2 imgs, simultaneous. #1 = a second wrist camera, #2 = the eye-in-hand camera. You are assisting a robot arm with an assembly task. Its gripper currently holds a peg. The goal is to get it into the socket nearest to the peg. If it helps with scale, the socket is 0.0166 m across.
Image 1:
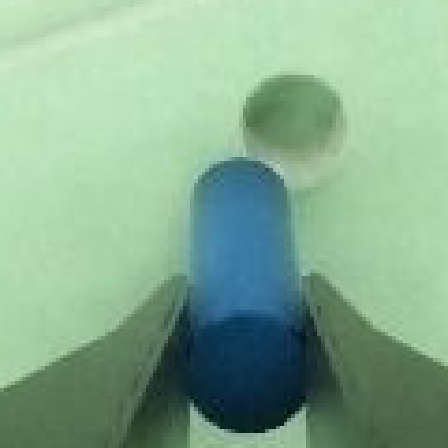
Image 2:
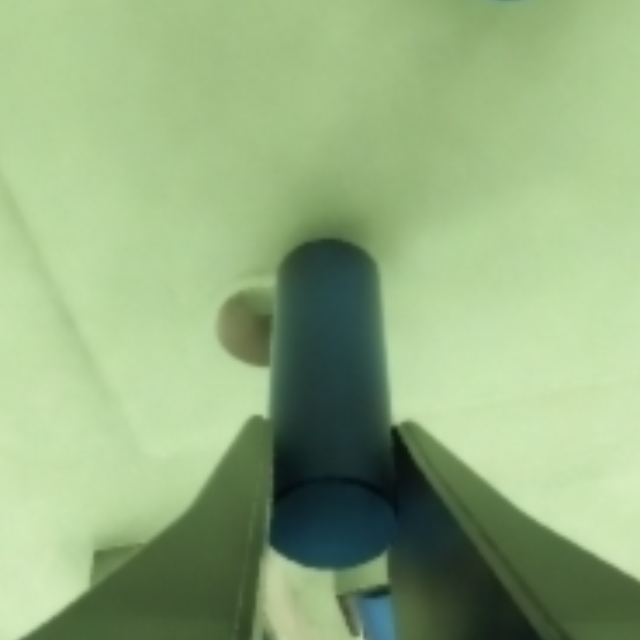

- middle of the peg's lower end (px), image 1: [240, 205]
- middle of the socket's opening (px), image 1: [293, 125]
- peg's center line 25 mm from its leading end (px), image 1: [243, 277]
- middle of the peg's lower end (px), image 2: [328, 281]
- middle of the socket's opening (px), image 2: [267, 328]
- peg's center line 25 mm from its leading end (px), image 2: [329, 387]
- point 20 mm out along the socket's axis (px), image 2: [263, 415]
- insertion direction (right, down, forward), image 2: [-0.05, -0.71, 0.70]
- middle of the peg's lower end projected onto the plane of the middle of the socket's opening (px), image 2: [328, 271]
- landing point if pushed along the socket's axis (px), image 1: [240, 199]

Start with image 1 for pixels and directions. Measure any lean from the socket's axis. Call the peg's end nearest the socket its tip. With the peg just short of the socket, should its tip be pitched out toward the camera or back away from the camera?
Back away from the camera

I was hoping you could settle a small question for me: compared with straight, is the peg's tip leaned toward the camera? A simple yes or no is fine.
Yes

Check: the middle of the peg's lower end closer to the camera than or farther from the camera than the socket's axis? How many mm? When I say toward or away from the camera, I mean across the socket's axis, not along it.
11.3 mm farther

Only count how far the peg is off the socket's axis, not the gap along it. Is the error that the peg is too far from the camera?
Yes

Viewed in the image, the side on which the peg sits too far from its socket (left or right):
Left

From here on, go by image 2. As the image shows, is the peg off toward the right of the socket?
Yes

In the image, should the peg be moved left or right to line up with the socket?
Left
